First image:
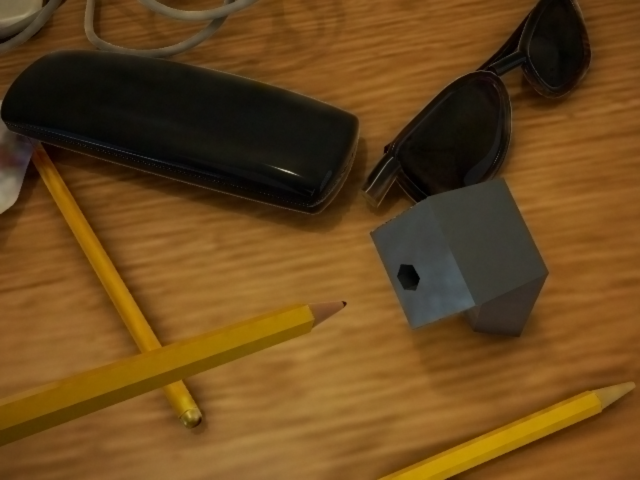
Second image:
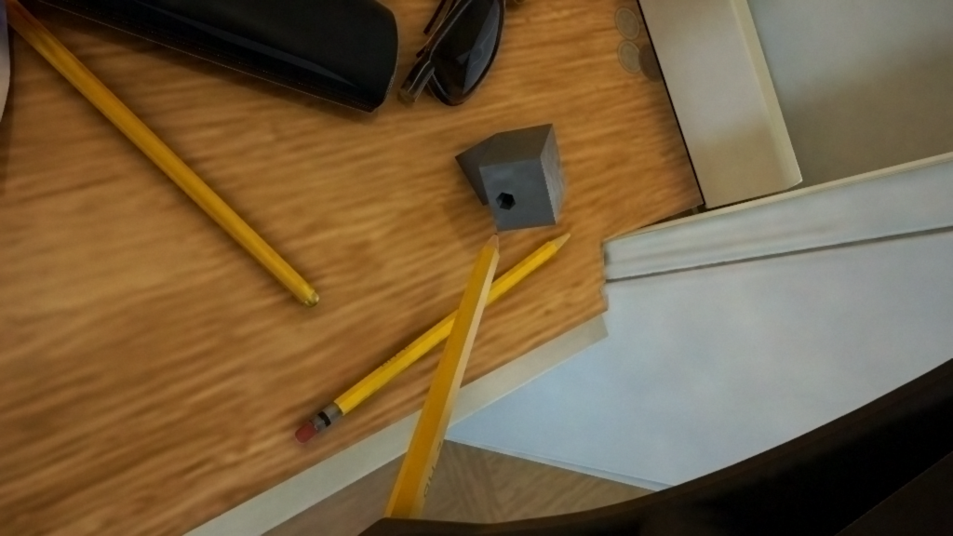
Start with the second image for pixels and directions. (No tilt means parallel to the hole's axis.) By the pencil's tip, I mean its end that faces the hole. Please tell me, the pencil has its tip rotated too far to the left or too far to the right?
Too far to the left.
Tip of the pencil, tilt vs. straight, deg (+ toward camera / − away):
-3°
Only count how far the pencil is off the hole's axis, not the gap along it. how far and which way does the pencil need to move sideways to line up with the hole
2 mm left
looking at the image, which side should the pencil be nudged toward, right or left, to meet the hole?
left
